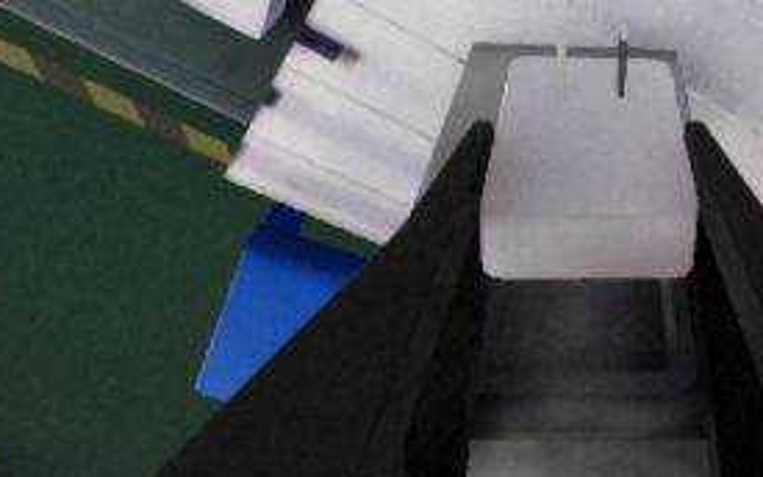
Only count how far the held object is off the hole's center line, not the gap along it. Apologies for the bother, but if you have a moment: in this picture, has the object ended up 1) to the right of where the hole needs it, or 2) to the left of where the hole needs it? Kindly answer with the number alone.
1
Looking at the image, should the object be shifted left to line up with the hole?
Yes
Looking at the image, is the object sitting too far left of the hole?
No
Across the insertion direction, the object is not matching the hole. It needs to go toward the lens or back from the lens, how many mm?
Toward the lens, 2.2 mm.
